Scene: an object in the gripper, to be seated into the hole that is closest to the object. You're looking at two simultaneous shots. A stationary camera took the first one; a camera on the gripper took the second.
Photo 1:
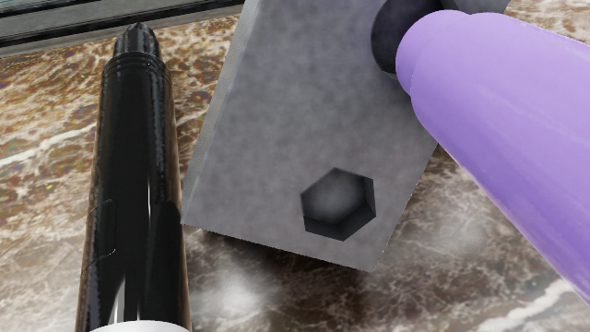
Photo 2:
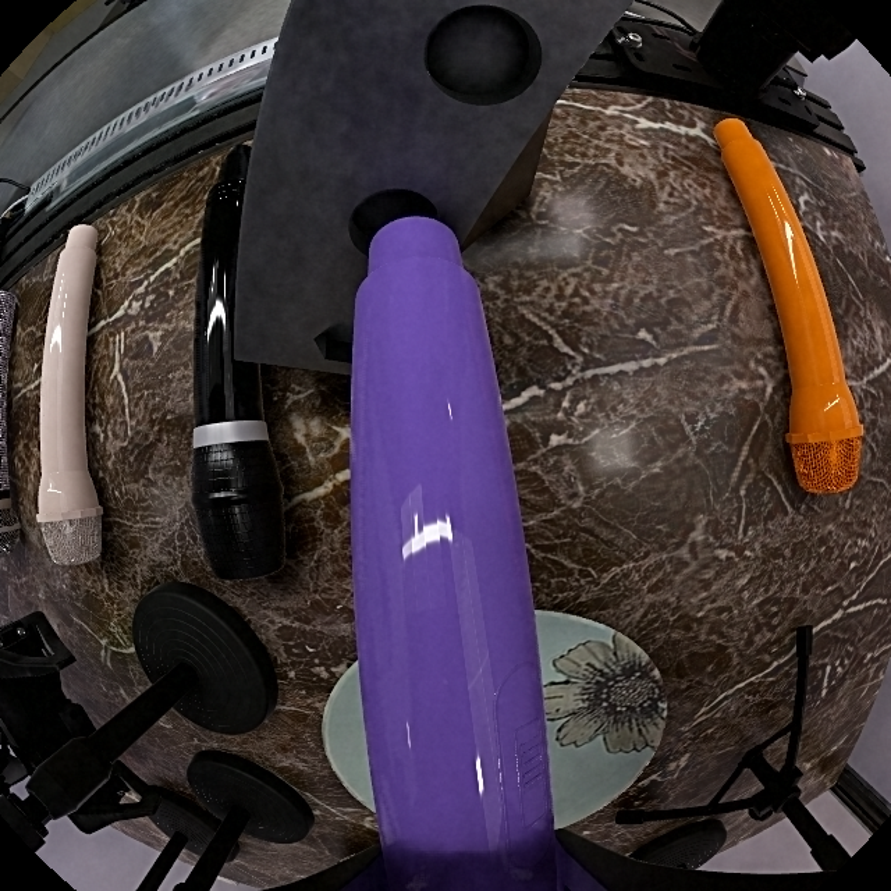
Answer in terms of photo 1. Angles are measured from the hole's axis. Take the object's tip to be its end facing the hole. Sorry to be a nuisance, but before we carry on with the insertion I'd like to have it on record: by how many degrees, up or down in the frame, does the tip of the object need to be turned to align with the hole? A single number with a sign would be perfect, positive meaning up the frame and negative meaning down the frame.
-4°

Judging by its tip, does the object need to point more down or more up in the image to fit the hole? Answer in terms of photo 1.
down

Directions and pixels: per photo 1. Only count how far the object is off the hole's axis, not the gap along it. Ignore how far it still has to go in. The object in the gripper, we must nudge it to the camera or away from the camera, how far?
To the camera, 6.9 mm.

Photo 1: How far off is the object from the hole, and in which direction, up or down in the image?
2.7 mm down

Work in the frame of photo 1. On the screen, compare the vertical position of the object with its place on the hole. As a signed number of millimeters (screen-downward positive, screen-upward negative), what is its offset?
+2.7 mm
